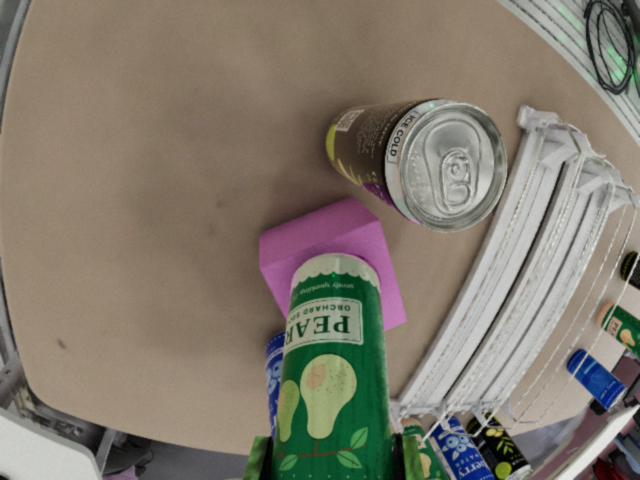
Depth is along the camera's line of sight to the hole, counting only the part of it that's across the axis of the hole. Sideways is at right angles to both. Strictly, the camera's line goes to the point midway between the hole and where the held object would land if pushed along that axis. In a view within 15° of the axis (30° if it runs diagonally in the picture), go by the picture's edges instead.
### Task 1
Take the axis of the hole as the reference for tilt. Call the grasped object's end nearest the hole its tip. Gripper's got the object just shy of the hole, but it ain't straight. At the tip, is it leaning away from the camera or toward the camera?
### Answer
Toward
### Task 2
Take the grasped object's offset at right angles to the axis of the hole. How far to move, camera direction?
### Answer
18.0 mm away from the camera.
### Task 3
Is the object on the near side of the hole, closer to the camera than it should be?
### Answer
Yes
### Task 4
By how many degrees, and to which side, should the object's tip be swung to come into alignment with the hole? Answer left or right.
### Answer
20 degrees, left
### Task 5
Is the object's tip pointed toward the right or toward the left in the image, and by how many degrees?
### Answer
Toward the right, 20°
